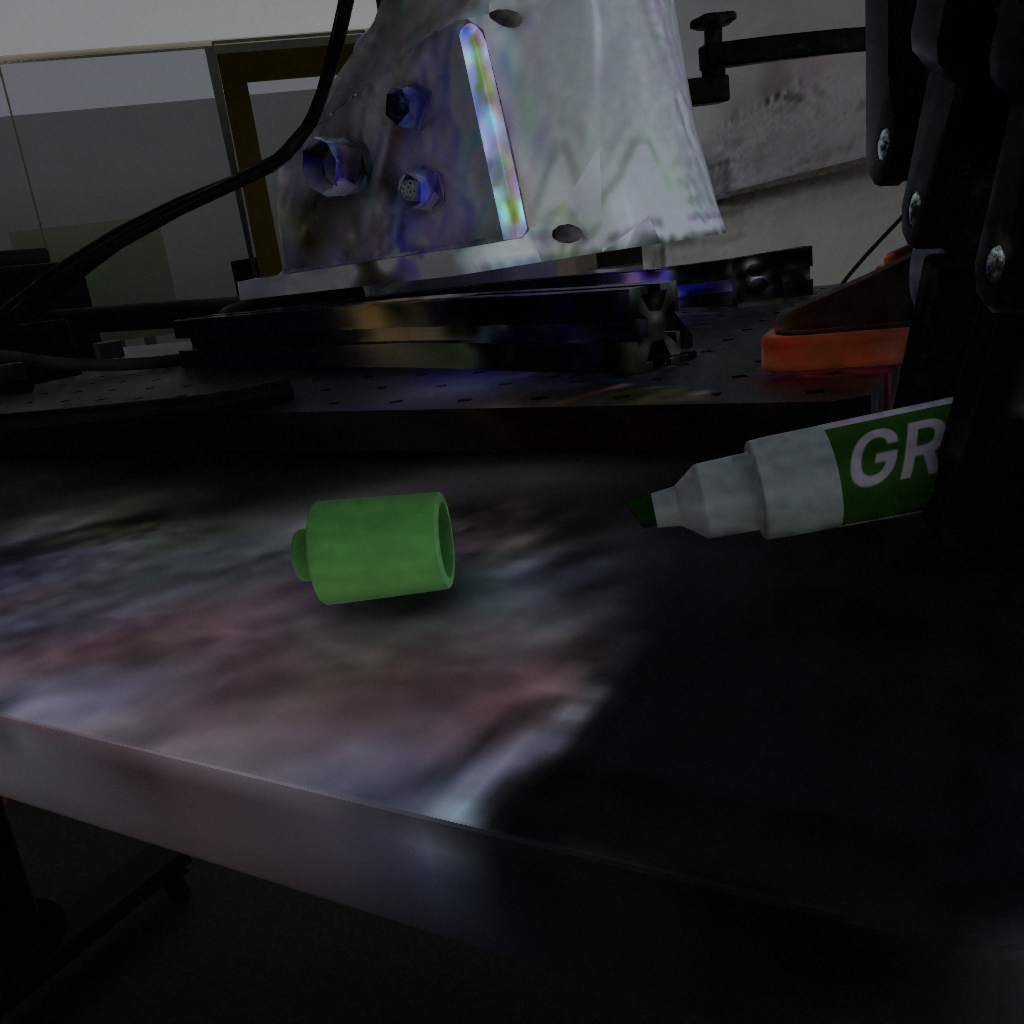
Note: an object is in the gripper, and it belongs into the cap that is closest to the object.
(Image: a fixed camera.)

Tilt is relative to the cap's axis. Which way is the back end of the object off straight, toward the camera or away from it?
Toward the camera, by 3°.

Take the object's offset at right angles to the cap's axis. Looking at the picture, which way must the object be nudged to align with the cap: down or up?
Down

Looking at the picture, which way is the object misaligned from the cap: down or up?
Up

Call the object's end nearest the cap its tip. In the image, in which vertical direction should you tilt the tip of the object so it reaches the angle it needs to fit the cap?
Up

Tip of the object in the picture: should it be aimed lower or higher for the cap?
higher
